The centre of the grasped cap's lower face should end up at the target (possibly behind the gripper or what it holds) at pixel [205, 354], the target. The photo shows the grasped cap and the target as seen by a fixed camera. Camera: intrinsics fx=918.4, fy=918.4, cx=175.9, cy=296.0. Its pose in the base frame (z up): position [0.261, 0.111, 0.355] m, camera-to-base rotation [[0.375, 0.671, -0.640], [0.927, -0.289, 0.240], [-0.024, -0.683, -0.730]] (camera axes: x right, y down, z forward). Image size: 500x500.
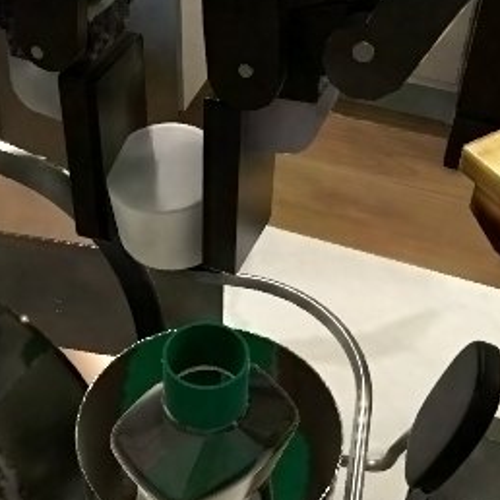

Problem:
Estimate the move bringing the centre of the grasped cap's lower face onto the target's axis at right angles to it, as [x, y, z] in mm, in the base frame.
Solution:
[7.3, 3.7, 0.0]
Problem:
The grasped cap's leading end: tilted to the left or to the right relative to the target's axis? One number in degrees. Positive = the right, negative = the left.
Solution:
5
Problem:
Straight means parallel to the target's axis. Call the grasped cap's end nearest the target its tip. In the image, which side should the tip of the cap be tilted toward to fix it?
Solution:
Left
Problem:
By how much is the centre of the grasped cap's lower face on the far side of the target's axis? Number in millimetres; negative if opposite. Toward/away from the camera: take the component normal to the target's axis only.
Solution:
5
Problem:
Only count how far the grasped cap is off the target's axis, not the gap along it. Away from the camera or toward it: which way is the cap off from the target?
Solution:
away
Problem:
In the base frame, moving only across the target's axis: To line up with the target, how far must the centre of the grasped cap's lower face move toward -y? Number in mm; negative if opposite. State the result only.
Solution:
-4
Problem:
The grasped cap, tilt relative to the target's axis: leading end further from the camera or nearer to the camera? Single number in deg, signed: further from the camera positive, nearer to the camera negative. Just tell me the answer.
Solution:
10
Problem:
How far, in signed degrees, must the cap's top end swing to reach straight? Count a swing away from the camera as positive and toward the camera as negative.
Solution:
+10°
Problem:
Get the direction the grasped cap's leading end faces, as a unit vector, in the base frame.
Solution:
[-0.13, 0.14, -0.98]
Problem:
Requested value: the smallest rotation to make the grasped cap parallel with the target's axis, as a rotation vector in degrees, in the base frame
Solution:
[-8, -8, 0]
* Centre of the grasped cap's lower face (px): x=175, y=223
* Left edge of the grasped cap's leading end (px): x=119, y=227
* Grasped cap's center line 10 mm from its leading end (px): x=169, y=192
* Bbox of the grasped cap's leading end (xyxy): [119, 179, 231, 270]
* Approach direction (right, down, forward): [0.02, 0.68, 0.73]
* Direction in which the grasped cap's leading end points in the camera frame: [0.11, 0.54, 0.83]
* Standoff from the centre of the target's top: 36 mm
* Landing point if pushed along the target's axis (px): x=179, y=336
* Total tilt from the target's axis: 11 degrees
